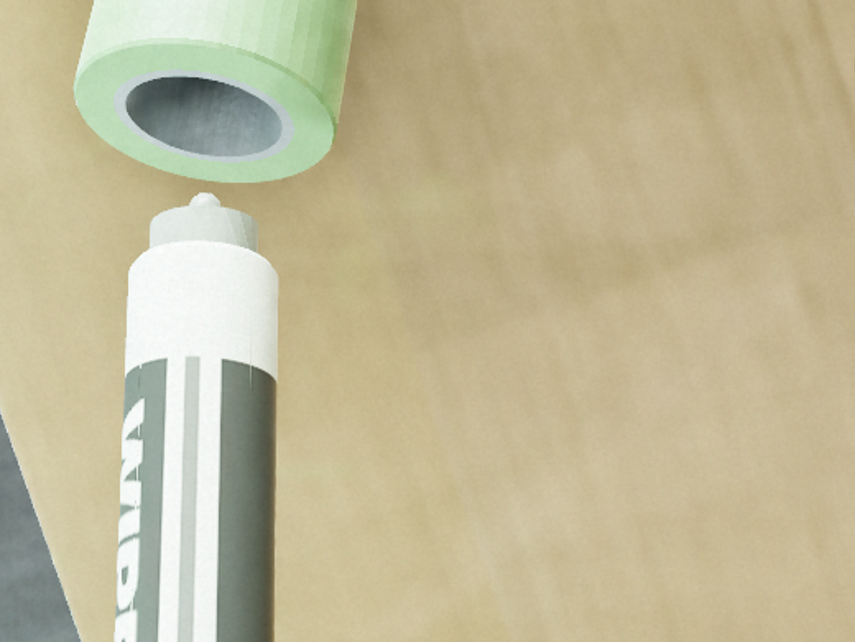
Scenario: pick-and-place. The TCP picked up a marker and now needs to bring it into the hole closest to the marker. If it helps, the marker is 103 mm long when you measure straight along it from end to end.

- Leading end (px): (205, 194)
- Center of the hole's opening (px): (203, 117)
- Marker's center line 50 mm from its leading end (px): (194, 609)
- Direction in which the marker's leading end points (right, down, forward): [0.02, -0.92, 0.40]
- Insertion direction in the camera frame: [0.16, -0.87, 0.46]
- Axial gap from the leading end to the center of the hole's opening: 13.8 mm
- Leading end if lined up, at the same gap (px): (184, 211)
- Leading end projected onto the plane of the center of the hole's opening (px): (224, 98)
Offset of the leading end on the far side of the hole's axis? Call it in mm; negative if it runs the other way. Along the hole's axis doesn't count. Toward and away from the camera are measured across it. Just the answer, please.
-5.8
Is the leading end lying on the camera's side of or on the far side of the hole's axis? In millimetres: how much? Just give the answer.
Camera's side, 5.8 mm
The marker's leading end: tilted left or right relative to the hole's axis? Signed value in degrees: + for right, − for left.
-9
